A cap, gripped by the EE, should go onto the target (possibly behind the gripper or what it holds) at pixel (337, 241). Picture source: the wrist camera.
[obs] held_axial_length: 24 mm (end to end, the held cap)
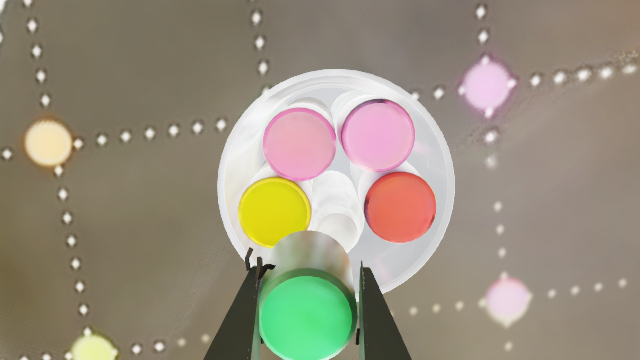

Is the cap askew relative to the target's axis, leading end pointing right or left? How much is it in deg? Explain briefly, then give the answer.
Leading end at [308, 272]
20 mm back along its center line: [306, 311]
If it were straight, that would be at [307, 304]
The difference has a component of 0.3 px left
At about 6.14 px/mm, that's 0.3 / 6.14 = 0.0 mm
Its tail end leans asin(0.0 / 20) = 0° that way
So: 0 degrees
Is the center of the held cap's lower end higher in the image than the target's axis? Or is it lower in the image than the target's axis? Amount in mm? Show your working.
Leading end at [308, 272], target at [337, 241]
Gap along the axis ≈ 34.4 mm
Pushed straight on, it lands at [309, 232]
Its miss has a component of 8.5 px toward the top of the picture
Scale that way ≈ 4.17 px/mm
Offset = 8.5 / 4.17 = 2.0 mm
So: 2.0 mm higher
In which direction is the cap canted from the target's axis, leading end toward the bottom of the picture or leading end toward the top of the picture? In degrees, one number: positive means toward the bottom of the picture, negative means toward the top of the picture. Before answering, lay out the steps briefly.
Leading end at [308, 272]
20 mm back along its center line: [306, 311]
If it were straight, that would be at [307, 304]
The difference has a component of 6.7 px toward the bottom of the picture
At about 5.92 px/mm, that's 6.7 / 5.92 = 1.1 mm
Its tail end leans asin(1.1 / 20) = 3° that way, so its leading end points toward the top of the picture
So: -3
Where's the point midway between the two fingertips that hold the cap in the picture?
[307, 270]
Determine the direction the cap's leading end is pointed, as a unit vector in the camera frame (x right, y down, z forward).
[-0.01, -0.20, 0.98]
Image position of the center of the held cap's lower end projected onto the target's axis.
[343, 282]
